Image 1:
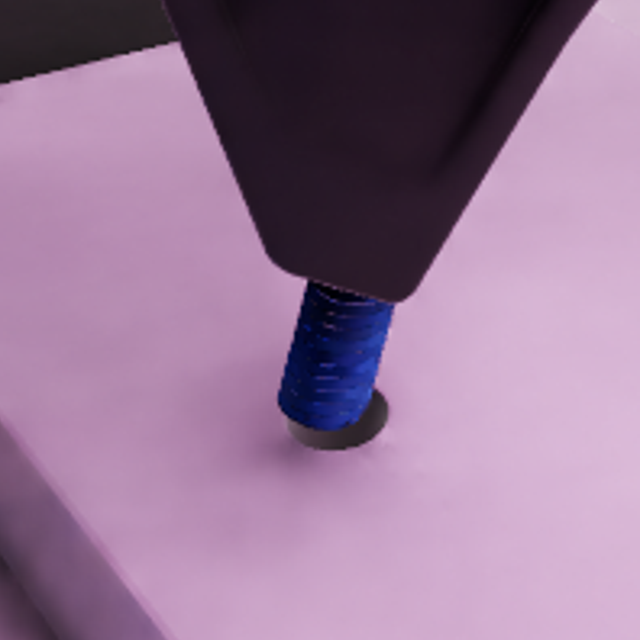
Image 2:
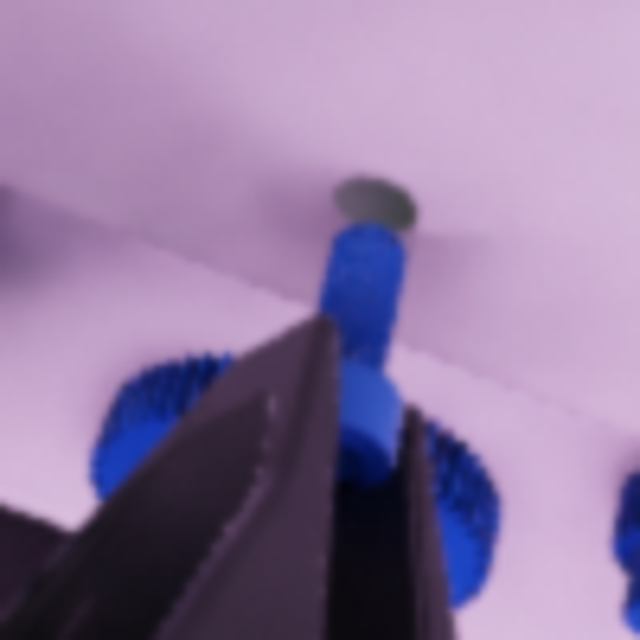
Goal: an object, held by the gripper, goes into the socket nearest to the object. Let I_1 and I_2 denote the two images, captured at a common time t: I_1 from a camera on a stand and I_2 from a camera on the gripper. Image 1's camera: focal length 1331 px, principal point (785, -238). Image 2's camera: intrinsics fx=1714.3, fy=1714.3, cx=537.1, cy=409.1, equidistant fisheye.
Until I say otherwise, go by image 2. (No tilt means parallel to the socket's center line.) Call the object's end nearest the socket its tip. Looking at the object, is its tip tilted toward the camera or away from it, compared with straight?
away
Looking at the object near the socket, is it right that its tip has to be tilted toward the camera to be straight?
Yes
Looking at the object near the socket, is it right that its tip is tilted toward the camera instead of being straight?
No
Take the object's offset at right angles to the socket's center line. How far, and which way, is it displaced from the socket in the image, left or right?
0.9 mm right
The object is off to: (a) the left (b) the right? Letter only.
b
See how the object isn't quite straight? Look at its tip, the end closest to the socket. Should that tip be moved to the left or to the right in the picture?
Right
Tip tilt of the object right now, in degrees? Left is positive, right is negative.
+5°
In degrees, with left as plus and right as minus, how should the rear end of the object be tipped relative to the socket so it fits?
+5°
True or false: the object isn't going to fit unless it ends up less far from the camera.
True
